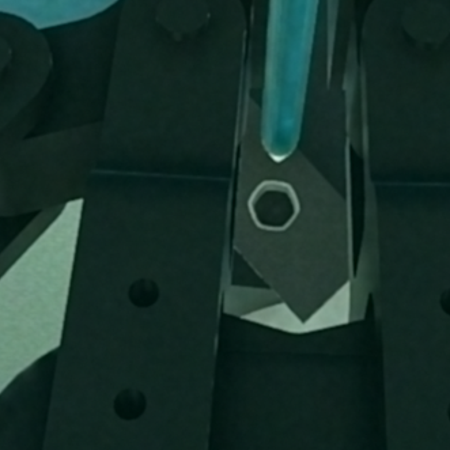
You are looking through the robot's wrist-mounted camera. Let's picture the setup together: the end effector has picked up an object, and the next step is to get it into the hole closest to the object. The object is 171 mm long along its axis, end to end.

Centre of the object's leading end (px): (277, 160)
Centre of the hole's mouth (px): (273, 205)
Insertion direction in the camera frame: [-0.03, 0.22, 0.98]
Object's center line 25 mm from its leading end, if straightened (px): (277, 151)

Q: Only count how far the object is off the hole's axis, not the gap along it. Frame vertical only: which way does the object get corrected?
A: Toward the bottom

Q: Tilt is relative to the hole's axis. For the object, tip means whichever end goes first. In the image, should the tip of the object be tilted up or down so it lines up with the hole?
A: up

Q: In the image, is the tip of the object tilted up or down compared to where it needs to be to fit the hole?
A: down

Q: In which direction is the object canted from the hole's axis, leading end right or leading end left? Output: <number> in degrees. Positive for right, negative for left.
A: -1

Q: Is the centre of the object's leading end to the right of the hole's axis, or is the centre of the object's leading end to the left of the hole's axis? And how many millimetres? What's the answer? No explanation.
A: 0.7 mm right
